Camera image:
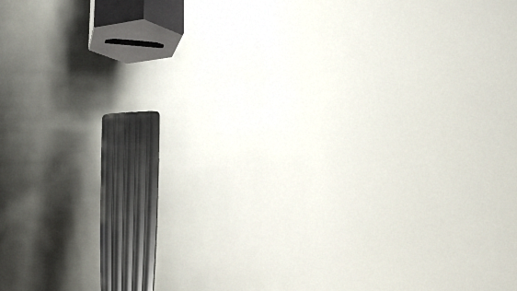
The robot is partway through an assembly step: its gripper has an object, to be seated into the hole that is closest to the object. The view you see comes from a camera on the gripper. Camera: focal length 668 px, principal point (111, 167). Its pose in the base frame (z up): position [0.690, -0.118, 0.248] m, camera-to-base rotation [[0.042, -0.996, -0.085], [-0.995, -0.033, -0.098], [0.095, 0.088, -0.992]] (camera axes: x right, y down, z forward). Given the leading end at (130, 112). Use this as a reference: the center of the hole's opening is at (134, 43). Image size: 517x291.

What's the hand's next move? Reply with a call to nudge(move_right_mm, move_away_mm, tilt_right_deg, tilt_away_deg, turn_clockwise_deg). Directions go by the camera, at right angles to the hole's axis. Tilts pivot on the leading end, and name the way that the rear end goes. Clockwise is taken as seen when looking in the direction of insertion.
nudge(0.6, 6.4, 0, 2, 19)
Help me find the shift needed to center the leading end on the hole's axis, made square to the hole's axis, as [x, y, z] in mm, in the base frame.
[-2.2, -1.4, -5.9]
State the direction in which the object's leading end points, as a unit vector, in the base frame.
[0.92, -0.03, -0.39]
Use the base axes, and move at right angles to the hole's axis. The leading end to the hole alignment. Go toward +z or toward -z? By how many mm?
-z, 6 mm
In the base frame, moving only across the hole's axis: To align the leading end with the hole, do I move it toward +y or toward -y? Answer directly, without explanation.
-y
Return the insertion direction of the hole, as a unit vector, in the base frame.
[0.94, -0.03, -0.35]
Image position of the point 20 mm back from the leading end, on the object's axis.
(129, 191)
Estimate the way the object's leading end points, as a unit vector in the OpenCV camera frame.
[0.03, -0.95, 0.31]
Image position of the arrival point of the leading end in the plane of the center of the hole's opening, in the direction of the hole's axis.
(132, 31)
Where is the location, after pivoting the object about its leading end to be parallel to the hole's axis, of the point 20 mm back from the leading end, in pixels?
(128, 192)
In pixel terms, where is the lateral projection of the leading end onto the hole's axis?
(132, 121)
